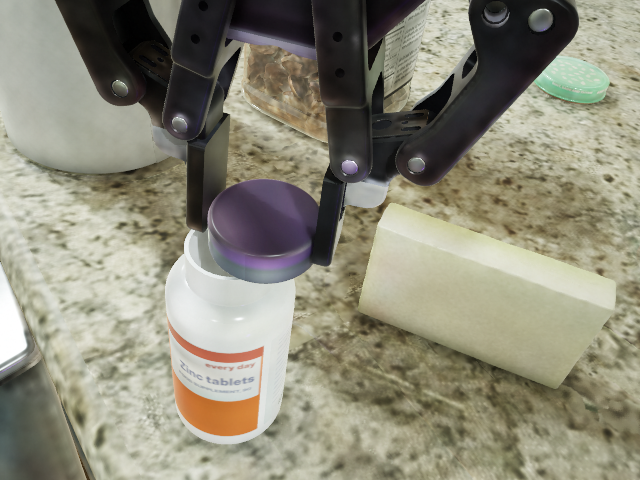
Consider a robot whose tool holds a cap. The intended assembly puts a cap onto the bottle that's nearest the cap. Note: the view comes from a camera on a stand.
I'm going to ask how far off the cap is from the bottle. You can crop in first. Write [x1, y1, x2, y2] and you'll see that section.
[150, 90, 470, 410]
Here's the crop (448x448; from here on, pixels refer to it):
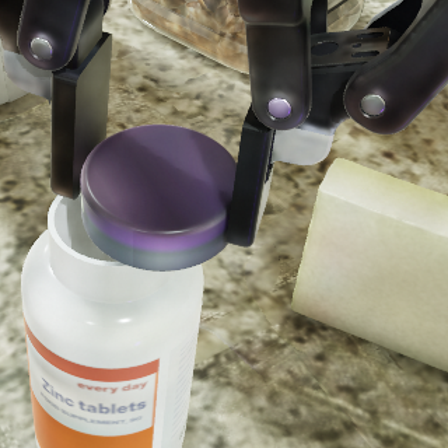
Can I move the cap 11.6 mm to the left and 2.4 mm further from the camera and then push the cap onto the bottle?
No. Swing the cap's top 3 degrees further from the camera, pivoting on its lower end. Then make that move, and push it straight on.
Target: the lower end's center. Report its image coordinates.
(160, 212)
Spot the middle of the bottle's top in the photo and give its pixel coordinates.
(115, 217)
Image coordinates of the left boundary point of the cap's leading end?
(81, 210)
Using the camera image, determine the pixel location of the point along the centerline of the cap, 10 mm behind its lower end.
(162, 184)
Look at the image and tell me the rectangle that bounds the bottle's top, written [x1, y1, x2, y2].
[47, 174, 180, 266]
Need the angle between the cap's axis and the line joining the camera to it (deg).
44
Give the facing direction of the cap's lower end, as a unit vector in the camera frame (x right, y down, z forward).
[-0.10, 0.69, 0.71]
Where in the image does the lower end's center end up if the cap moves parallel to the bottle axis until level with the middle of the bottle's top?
(159, 226)
